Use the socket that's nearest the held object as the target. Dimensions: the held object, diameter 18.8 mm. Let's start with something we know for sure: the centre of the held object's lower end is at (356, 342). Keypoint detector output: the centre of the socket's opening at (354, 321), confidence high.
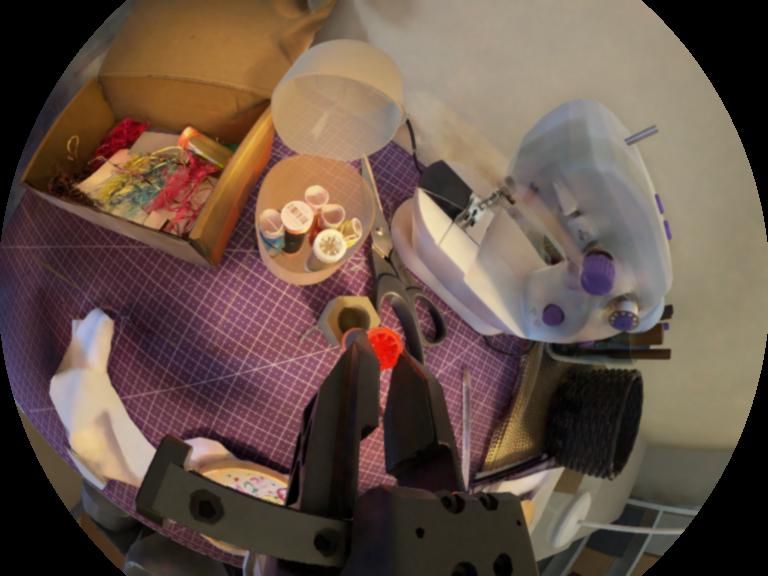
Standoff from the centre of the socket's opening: 5.1 mm
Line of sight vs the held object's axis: 12°
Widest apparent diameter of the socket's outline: 34 px
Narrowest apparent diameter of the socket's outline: 33 px
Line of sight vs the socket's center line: 17°
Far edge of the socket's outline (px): (370, 321)

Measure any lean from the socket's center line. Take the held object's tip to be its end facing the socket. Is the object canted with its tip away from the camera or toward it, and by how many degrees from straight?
Tip away from the camera, 6°
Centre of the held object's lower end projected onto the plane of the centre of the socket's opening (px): (353, 342)
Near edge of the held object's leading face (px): (341, 342)
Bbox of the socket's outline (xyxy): [337, 303, 370, 338]
